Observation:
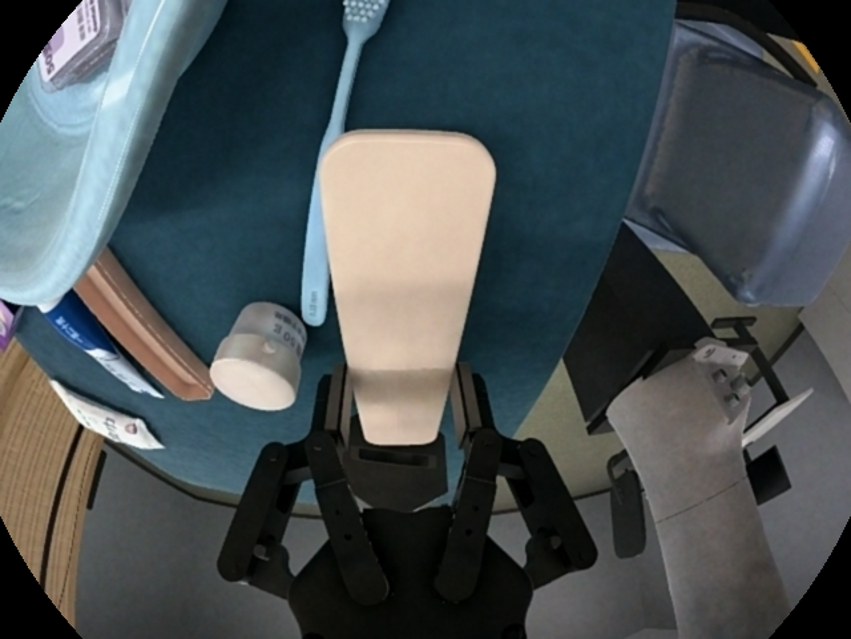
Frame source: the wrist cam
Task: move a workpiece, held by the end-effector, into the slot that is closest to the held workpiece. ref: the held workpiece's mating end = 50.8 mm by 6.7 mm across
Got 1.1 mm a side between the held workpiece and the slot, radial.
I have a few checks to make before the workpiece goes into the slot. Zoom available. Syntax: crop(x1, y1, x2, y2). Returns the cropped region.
crop(320, 200, 680, 560)
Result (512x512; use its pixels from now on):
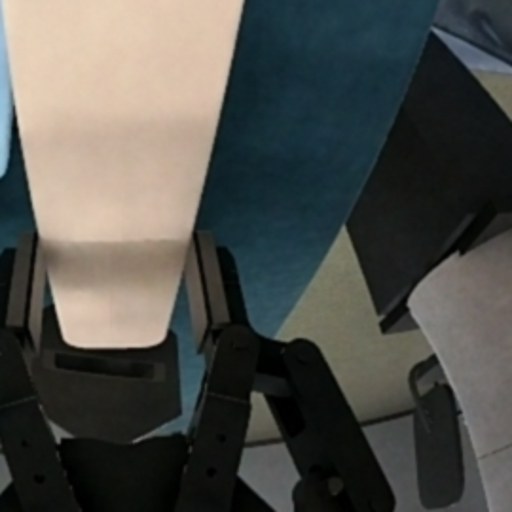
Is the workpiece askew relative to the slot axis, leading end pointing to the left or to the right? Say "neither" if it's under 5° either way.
right
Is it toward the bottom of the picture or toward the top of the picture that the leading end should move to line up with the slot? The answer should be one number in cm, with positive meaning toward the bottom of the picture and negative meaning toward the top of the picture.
+1.12
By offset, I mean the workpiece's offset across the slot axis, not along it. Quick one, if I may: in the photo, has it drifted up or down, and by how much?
Up, 11.2 mm
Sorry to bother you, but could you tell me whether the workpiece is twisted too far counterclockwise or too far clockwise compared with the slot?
Counterclockwise
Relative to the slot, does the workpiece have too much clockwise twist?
No.
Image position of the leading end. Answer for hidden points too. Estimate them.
[114, 343]
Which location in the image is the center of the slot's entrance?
[105, 367]
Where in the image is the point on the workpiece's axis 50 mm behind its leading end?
[114, 300]
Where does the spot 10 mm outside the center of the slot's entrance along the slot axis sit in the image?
[110, 360]
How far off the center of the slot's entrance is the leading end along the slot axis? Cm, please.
0.71 cm
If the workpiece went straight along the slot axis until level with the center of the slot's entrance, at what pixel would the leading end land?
[110, 348]
